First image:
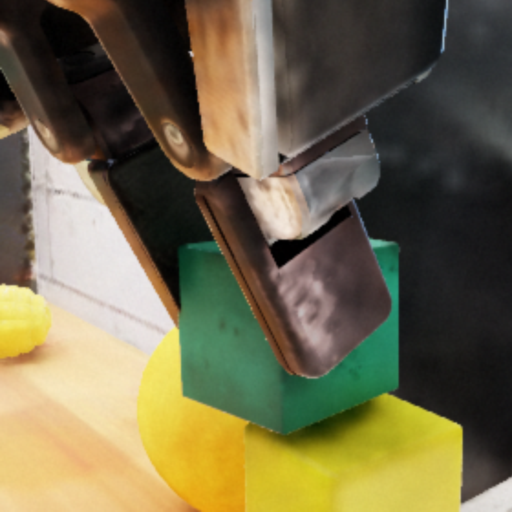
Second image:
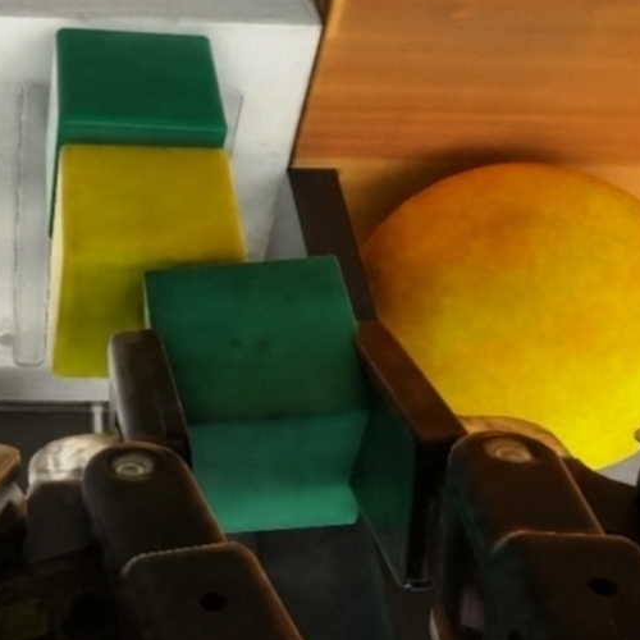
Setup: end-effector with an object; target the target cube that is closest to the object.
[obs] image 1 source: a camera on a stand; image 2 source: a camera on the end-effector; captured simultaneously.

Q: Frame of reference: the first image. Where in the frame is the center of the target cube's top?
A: [354, 421]
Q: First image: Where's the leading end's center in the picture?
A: [292, 392]
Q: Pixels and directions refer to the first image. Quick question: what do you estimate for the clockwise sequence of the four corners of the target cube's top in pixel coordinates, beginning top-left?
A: [242, 419], [367, 381], [466, 423], [337, 474]
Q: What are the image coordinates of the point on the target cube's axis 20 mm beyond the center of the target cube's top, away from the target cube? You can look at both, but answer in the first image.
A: [355, 317]
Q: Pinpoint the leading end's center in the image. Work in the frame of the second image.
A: [235, 324]
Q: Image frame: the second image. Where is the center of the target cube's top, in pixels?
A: [145, 327]
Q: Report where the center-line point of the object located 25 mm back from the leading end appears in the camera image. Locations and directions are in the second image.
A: [261, 453]
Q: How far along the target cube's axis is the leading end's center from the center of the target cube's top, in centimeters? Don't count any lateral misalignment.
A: 0.26 cm
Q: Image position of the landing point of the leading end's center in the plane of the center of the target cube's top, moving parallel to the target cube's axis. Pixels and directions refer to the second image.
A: [233, 312]
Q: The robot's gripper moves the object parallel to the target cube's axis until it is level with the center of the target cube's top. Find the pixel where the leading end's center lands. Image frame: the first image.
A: [292, 405]
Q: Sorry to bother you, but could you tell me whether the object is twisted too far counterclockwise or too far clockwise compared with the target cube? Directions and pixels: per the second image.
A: Counterclockwise
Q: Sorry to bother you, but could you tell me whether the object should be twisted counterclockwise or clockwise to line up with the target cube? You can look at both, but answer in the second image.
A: Clockwise
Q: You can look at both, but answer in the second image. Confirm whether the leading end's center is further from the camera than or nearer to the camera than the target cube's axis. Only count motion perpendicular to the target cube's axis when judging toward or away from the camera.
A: Nearer
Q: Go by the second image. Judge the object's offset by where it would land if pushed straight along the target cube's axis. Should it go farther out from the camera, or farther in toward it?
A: Farther out from the camera, 0.9 mm.
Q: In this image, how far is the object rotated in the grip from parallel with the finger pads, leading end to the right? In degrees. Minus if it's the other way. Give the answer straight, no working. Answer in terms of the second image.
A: 0
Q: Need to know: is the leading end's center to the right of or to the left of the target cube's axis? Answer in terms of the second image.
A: Right
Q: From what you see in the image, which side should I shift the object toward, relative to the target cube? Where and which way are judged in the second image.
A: The left
